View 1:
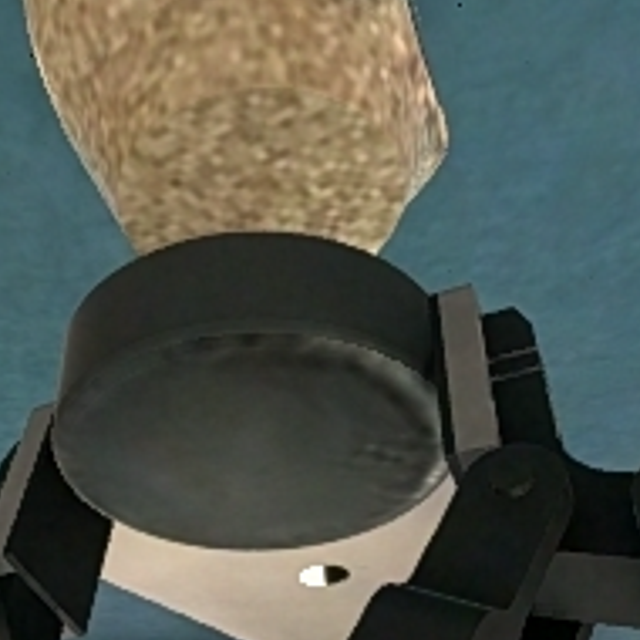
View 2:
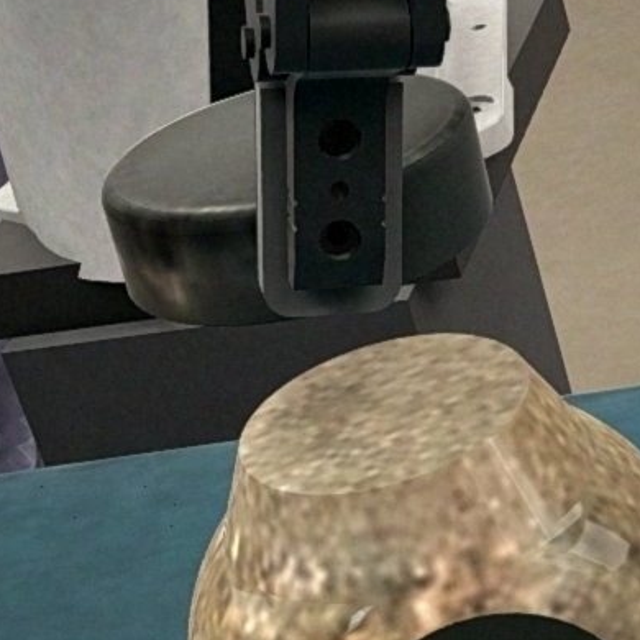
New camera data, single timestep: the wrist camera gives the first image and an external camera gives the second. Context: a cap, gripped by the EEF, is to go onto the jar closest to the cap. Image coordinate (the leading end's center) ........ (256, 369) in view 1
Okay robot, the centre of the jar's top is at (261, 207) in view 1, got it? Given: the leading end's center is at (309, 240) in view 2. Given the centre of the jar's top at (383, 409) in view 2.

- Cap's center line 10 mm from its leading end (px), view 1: (256, 416)
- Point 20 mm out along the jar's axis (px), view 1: (267, 288)
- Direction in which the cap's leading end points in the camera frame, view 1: [-0.01, -0.81, 0.58]
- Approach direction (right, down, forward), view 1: [-0.04, -0.83, 0.55]
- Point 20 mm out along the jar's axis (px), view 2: (353, 313)
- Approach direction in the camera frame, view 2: [0.26, 0.88, 0.41]
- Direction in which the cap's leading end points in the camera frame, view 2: [0.21, 0.90, 0.39]
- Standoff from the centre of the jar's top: 34.0 mm
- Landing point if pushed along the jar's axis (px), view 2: (361, 405)
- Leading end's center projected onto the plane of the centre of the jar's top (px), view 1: (247, 225)

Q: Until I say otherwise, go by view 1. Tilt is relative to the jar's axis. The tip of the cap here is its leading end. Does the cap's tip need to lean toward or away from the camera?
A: It needs to lean toward the camera.

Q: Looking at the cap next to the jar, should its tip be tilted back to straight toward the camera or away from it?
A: Its tip should be tilted back toward the camera.

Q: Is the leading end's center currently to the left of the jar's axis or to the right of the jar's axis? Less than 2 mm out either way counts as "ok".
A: Left

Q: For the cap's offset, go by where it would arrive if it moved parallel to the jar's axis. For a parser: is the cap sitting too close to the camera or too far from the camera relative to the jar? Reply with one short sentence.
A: It is too far from the camera.

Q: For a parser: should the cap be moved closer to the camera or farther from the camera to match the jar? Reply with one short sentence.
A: It should be moved closer to the camera.

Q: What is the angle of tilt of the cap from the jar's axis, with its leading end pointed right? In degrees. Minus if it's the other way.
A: 2

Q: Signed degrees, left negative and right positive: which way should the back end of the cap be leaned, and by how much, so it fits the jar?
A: +2°

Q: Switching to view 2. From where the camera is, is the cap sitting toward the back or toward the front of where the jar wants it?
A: back
